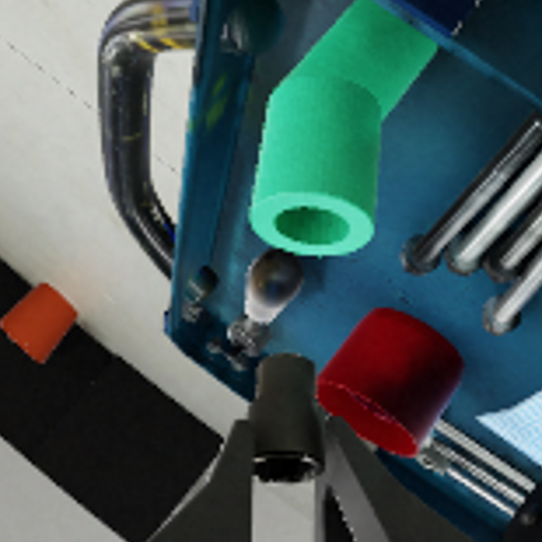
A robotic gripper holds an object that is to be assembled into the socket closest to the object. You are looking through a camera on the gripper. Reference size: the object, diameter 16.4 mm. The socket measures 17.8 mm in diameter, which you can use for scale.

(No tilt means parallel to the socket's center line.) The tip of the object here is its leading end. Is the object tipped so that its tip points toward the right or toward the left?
Its tip points toward the left.

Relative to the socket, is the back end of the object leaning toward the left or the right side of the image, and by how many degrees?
Toward the right side, 5 degrees

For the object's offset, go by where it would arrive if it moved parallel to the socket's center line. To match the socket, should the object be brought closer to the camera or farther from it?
Closer

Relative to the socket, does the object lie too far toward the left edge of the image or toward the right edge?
It lies too far toward the left edge.

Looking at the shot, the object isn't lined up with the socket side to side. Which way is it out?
Left

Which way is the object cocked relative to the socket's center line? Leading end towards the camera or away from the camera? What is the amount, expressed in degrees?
12° away

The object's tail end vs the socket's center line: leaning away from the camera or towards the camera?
towards

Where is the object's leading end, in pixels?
(287, 366)

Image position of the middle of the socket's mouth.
(311, 226)

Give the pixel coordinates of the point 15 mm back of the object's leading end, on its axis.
(285, 427)

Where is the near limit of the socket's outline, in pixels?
(314, 207)

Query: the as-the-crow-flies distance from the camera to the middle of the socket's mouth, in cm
19.9 cm

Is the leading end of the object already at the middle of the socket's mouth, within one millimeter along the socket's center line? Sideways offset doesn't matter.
no

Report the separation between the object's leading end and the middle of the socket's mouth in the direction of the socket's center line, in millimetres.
34.0

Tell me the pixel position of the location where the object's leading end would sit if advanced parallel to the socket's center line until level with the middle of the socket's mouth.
(304, 231)
